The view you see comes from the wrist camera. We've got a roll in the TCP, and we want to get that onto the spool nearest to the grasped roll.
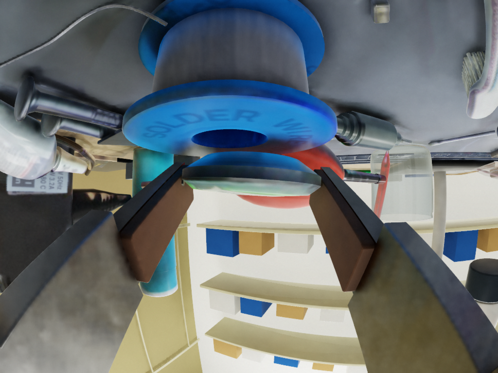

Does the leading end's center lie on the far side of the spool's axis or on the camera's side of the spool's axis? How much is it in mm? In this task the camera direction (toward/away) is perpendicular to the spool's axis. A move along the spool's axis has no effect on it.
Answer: 19.0 mm to the far side

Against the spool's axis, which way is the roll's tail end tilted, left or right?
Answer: Left

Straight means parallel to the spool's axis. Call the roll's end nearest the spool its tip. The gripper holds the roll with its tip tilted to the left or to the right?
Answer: The tip is tilted to the right.

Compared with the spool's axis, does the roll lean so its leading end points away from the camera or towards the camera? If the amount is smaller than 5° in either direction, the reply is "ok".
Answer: ok
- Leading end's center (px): (252, 161)
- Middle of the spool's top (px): (229, 140)
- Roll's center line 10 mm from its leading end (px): (250, 189)
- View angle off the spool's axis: 76°
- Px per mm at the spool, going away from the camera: 0.9
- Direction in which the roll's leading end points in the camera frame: [0.06, -1.00, 0.04]
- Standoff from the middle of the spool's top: 3.0 mm
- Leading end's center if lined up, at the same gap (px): (229, 151)
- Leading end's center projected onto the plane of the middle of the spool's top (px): (252, 152)
